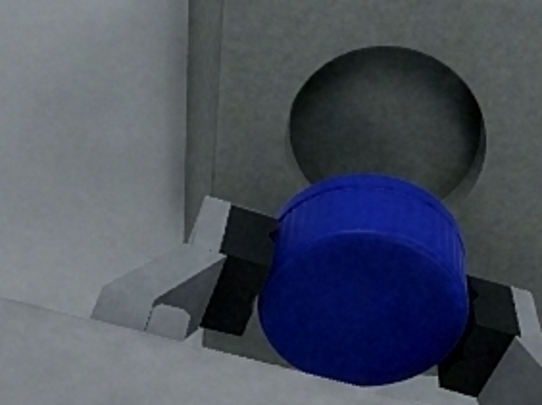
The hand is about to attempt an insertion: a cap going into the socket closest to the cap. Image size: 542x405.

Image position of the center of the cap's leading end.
[365, 254]

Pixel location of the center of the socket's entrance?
[385, 144]

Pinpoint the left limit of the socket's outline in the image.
[283, 144]

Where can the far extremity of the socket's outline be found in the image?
[385, 237]

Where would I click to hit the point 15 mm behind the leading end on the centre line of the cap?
[363, 304]

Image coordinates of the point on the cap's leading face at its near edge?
[364, 172]

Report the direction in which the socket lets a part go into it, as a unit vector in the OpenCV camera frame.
[-0.08, -0.29, 0.96]

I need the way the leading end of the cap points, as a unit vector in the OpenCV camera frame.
[-0.06, -0.50, 0.86]

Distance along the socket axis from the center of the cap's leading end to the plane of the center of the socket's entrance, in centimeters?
2.08 cm

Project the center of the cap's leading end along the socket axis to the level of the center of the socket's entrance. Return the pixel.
[366, 214]

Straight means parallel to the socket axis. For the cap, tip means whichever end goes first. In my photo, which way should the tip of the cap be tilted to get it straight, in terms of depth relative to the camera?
Away from the camera

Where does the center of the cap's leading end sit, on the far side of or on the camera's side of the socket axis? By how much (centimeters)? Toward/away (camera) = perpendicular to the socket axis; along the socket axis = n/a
Far side, 1.69 cm
